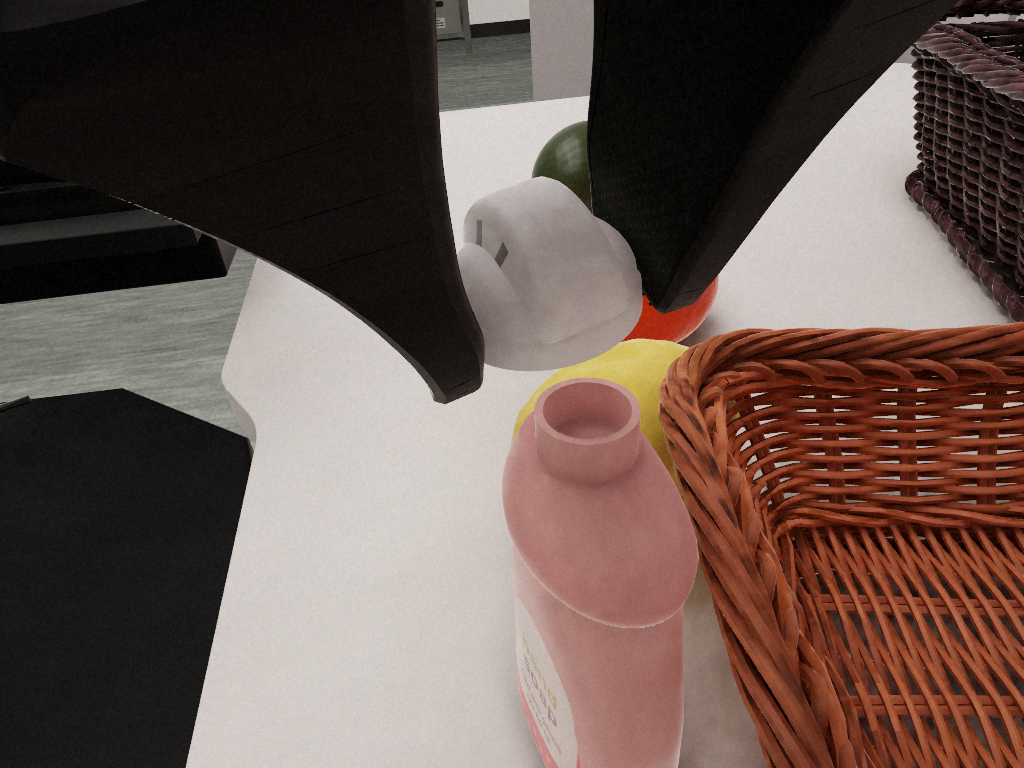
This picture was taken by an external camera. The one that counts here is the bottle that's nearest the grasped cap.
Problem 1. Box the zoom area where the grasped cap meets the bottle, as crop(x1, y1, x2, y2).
crop(270, 40, 860, 630)
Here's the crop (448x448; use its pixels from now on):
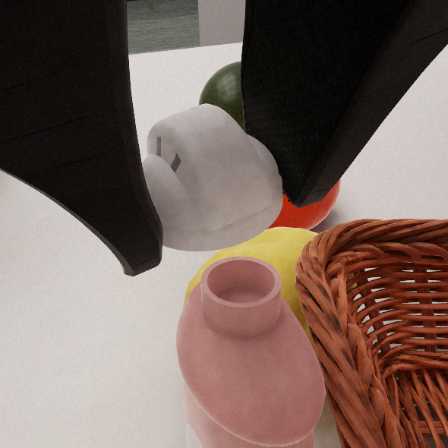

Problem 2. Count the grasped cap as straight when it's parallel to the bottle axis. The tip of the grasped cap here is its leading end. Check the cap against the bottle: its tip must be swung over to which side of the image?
Left

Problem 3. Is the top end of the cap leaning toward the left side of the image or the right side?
Left side

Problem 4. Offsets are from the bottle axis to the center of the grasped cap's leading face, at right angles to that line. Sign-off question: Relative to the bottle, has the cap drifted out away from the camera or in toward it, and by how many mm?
In toward the camera, 8.3 mm

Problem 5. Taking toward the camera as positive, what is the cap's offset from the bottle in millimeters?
8.3 mm

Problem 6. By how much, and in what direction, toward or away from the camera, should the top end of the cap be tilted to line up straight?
4° away from the camera

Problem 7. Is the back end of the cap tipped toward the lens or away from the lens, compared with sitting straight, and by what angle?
Toward the lens, 4°

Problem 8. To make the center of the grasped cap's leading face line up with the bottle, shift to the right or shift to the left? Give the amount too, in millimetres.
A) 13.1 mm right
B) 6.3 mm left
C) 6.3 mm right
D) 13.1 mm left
C

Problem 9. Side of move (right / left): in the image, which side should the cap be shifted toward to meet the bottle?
Right

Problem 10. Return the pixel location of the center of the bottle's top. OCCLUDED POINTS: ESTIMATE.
(240, 280)

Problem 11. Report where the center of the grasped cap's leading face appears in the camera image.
(209, 207)

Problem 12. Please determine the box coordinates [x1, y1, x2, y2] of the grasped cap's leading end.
[139, 168, 282, 254]

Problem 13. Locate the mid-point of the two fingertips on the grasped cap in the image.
(205, 193)

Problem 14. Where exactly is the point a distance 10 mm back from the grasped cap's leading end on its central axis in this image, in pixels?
(202, 163)

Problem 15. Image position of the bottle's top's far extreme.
(239, 256)

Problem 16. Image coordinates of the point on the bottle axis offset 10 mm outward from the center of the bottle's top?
(240, 245)

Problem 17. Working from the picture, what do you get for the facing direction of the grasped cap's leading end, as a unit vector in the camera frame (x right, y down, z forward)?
[0.16, 0.74, 0.65]

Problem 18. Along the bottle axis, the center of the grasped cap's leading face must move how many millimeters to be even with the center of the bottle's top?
25.3 mm

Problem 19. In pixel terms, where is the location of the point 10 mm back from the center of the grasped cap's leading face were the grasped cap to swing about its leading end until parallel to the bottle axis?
(207, 161)

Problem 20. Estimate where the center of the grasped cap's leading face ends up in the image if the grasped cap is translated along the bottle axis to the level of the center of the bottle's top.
(213, 304)
